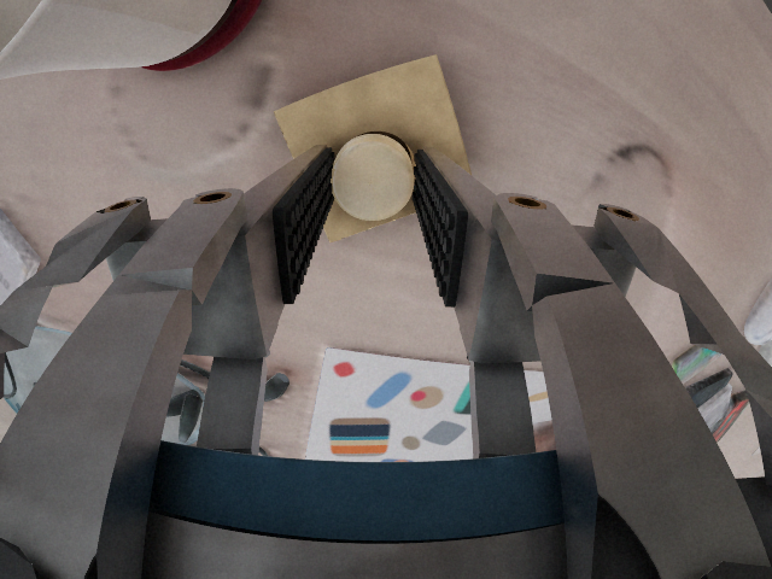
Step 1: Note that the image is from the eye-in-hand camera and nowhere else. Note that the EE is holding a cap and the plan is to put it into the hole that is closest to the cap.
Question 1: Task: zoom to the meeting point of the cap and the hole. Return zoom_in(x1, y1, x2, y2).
zoom_in(290, 70, 470, 250)
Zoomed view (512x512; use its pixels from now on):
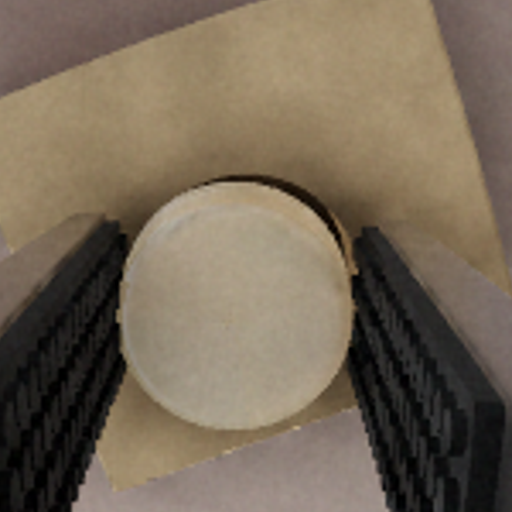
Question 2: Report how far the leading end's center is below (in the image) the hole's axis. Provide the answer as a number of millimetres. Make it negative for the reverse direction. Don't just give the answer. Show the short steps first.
Leading end at [235, 289], hole at [246, 285]
Gap along the axis ≈ 1.3 mm
Pushed straight in, it lands at [235, 288]
Its miss has a component of 1.8 px toward the bottom of the picture
Scale that way ≈ 7.09 px/mm
Offset = 1.8 / 7.09 = 0.3 mm
Final answer: +0.3
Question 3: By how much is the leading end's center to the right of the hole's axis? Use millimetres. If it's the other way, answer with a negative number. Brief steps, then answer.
Leading end at [235, 289], hole at [246, 285]
Gap along the axis ≈ 1.3 mm
Pushed straight in, it lands at [235, 288]
Its miss has a component of 11.4 px to the left
Scale that way ≈ 7.31 px/mm
Offset = 11.4 / 7.31 = 1.6 mm
Final answer: -1.6
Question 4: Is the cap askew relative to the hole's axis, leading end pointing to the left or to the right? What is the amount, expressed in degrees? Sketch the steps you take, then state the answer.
Leading end at [235, 289]
10 mm back along its center line: [234, 307]
If it were straight, that would be at [239, 305]
The difference has a component of 5.1 px to the left
At about 7.9 px/mm, that's 5.1 / 7.9 = 0.6 mm
Its tail end leans asin(0.6 / 10) = 3° that way, so its leading end points to the right
Final answer: Right, 3°
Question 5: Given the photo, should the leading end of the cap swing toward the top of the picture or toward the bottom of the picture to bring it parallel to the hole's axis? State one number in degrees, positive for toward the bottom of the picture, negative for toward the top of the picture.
+2
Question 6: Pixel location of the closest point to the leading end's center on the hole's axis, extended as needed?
[247, 287]
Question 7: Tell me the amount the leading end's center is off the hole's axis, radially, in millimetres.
1.6 mm
